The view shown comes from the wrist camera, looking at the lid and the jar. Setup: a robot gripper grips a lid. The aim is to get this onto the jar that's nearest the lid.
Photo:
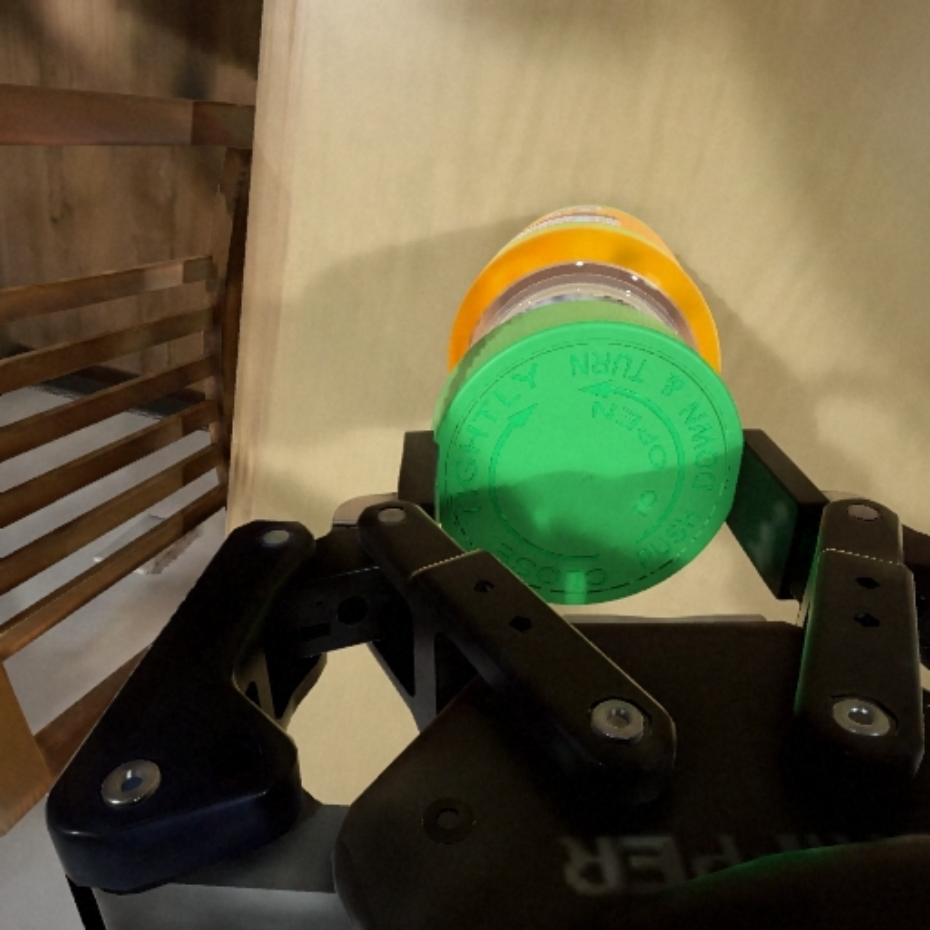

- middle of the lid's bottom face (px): (573, 444)
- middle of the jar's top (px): (578, 404)
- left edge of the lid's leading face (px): (430, 440)
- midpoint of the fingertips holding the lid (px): (574, 456)
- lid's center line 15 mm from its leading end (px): (584, 470)
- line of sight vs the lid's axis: 25°
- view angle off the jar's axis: 18°
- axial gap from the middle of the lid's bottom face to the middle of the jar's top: 30 mm
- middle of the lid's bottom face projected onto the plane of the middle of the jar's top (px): (577, 405)
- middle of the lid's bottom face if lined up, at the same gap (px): (573, 443)
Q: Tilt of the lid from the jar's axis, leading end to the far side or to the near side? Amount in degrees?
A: near side, 1°
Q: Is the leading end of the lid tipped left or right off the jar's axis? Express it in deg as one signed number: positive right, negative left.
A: -11
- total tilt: 11°
